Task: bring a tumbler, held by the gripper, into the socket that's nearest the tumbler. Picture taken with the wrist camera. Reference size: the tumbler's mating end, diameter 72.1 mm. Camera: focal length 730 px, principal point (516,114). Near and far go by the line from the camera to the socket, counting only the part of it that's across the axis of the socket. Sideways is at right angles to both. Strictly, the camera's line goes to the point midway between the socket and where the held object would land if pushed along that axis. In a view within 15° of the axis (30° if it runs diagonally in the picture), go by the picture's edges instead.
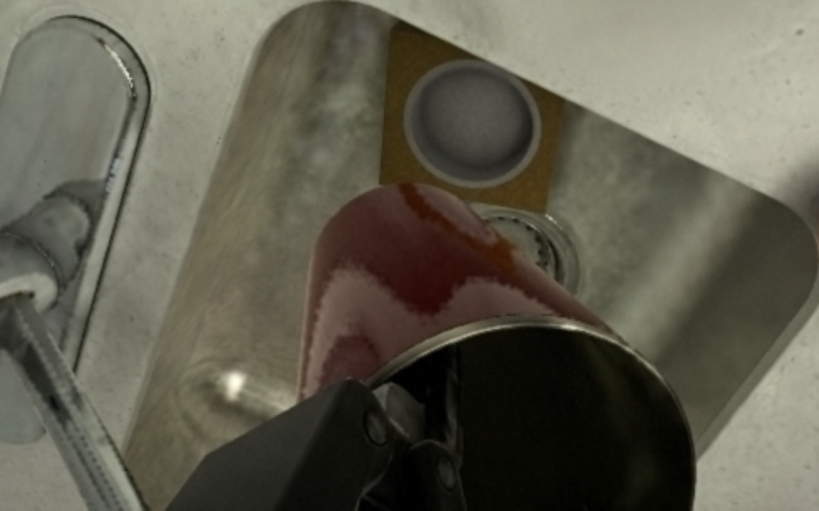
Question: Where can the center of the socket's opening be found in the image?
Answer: (471,125)
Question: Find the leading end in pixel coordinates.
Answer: (401,269)
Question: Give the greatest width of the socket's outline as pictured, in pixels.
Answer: 124 px
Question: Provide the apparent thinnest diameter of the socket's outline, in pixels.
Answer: 112 px
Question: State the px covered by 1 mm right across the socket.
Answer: 1.7
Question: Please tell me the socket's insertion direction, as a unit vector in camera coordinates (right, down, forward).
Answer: [0.11, -0.36, 0.93]
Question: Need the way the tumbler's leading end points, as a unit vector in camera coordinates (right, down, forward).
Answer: [-0.30, -0.16, 0.94]
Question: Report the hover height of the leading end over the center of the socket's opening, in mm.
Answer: 170.1 mm
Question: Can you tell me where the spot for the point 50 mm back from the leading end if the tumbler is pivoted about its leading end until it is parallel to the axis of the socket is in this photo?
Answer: (362,356)
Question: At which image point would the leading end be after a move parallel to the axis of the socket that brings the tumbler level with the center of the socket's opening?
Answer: (474,110)
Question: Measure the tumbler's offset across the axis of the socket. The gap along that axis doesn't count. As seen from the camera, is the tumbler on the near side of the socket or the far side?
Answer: near
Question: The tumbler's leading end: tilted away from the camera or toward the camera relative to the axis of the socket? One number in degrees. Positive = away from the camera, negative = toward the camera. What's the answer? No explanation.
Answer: 20
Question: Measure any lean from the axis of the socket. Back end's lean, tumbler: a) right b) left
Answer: a
